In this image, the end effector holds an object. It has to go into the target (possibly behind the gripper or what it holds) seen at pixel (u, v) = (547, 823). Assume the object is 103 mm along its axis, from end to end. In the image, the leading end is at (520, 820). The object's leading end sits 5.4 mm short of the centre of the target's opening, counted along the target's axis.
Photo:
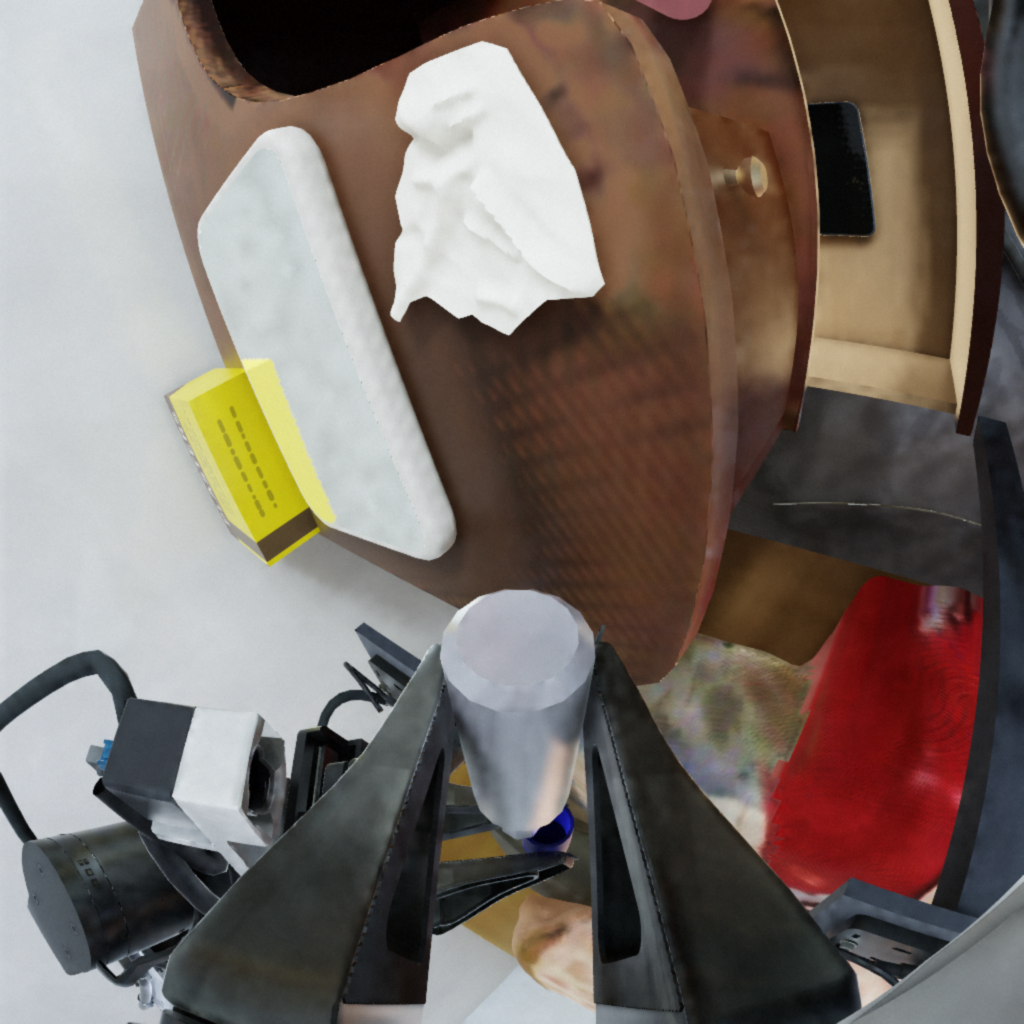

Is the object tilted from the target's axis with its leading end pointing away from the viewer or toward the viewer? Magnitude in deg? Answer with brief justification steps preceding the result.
If it were straight, the object would be seen about 17° from end-on
It's seen about 17° from end-on
Its back end leans 17 - 17 = 0°
So: 0°
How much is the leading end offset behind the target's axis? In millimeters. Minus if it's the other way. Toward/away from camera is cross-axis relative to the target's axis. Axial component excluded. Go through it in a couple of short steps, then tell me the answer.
Leading end at (520, 820), target at (547, 823)
Gap along the axis ≈ 5.4 mm
Pushed straight in, it lands at (521, 825)
Its miss has a component of 2.5 px toward the viewer
Scale that way ≈ 2.72 px/mm
Offset = 2.5 / 2.72 = 0.9 mm
So: -0.9
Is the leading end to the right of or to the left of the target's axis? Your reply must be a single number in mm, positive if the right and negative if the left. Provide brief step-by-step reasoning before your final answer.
Leading end at (520, 820), target at (547, 823)
Gap along the axis ≈ 5.4 mm
Pushed straight in, it lands at (521, 825)
Its miss has a component of 26.4 px to the left
Scale that way ≈ 3.02 px/mm
Offset = 26.4 / 3.02 = 8.7 mm
So: -8.7
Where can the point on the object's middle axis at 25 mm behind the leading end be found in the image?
(520, 796)
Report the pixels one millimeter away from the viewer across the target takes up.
2.7
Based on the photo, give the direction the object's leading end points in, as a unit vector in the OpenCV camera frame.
[0.02, 0.77, 0.63]
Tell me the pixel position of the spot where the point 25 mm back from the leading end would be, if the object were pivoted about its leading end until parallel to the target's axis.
(519, 795)
